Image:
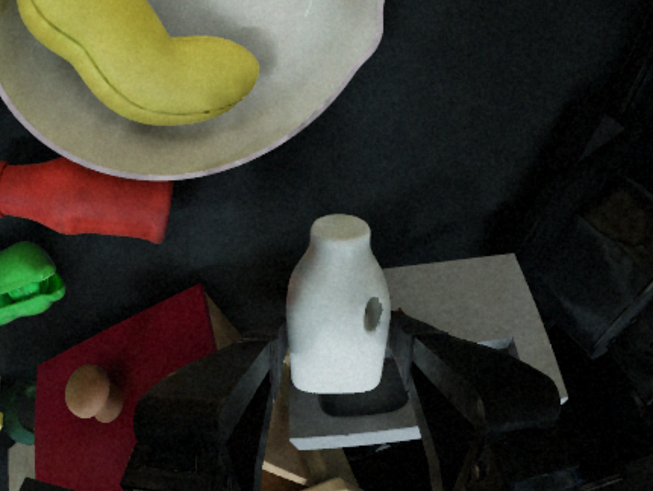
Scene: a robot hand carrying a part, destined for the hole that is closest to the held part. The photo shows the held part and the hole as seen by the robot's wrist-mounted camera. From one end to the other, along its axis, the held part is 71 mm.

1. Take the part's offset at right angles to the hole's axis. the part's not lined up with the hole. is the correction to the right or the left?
to the right
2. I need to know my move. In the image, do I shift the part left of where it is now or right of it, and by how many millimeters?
Right of it, 10 mm
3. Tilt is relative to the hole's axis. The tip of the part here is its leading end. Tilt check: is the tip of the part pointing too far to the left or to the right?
left
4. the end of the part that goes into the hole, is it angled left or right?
left
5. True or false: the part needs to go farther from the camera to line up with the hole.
False
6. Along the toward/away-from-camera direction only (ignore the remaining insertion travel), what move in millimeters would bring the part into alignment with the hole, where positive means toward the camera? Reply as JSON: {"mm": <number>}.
{"mm": 4}
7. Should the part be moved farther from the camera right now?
No
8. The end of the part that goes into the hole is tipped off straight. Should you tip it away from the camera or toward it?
away
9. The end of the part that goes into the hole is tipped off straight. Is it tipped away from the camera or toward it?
toward
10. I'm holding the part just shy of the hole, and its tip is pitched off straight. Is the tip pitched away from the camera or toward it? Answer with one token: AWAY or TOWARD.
TOWARD
